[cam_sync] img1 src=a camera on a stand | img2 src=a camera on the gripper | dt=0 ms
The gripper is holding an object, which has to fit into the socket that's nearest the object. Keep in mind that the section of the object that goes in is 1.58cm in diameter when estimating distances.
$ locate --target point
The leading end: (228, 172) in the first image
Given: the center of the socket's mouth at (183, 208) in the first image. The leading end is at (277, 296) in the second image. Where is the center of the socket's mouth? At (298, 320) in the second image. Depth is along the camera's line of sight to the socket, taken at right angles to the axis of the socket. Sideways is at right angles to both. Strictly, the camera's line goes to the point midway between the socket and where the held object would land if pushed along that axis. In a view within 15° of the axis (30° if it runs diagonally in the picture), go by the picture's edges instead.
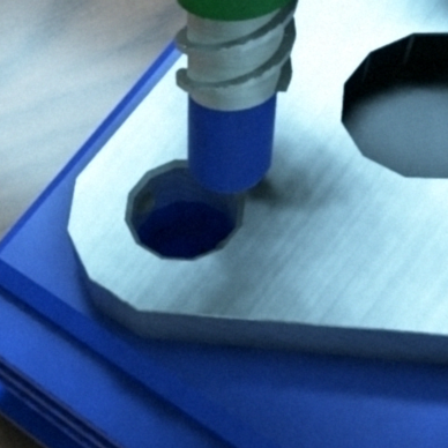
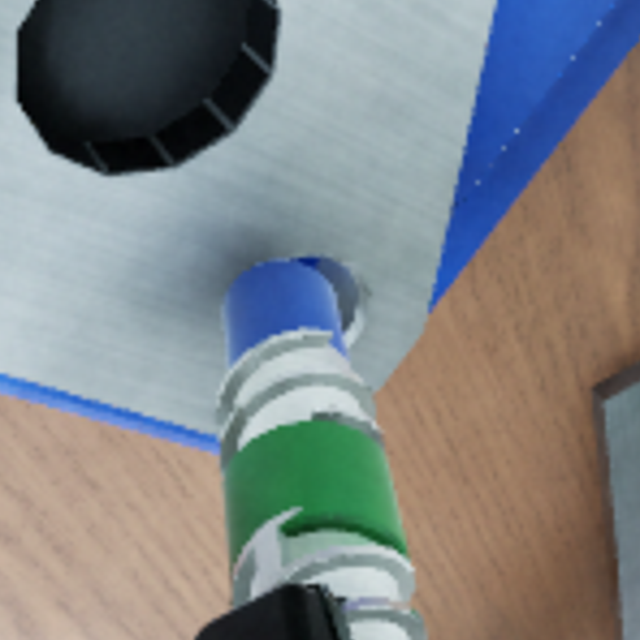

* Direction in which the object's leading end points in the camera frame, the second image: [-0.11, -0.72, 0.69]
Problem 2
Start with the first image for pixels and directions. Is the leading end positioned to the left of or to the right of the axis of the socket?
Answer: Right
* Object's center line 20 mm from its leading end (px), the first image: (232, 86)
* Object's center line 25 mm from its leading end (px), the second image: (294, 408)
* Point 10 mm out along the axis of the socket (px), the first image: (183, 182)
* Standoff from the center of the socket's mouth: 4 mm
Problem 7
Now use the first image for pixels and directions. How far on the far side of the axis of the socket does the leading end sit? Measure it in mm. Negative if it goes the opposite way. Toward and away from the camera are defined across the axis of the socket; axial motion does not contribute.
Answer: 5
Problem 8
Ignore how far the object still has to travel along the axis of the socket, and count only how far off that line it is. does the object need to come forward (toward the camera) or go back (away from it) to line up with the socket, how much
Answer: forward, 5 mm
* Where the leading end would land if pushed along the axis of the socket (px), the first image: (228, 183)
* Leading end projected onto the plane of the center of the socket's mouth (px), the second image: (265, 280)
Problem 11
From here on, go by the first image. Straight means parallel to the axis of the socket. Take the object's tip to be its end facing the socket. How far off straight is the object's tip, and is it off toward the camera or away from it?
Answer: 19°, toward the camera
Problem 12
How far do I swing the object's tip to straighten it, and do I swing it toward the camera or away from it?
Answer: 19°, away from the camera
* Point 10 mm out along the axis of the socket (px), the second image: (327, 358)
